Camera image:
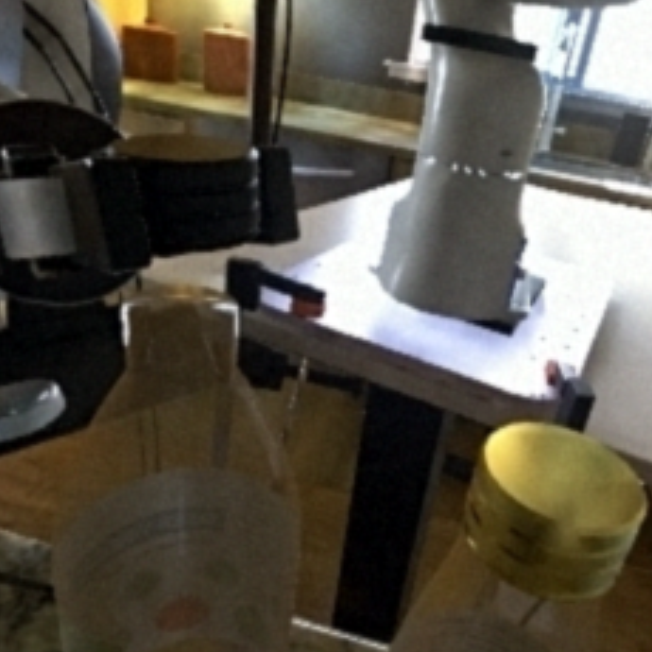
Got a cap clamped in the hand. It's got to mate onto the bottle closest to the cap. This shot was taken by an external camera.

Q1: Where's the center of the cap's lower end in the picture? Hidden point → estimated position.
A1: (190, 230)
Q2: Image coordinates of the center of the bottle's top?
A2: (182, 305)
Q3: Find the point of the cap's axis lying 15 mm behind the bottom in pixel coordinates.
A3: (185, 161)
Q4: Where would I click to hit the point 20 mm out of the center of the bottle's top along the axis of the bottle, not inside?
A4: (181, 222)
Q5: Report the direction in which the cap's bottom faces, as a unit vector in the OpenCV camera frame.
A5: [-0.09, 0.88, 0.46]
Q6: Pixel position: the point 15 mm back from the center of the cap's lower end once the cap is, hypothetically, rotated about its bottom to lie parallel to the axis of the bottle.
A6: (190, 161)
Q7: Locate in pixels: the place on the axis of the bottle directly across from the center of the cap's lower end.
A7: (181, 231)
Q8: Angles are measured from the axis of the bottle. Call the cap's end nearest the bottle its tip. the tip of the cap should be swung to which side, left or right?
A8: left
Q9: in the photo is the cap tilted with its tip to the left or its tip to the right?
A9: right
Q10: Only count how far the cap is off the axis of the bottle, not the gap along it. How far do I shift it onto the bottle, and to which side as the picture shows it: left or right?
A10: 2 mm to the left
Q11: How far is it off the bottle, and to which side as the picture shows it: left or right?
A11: 2 mm to the right
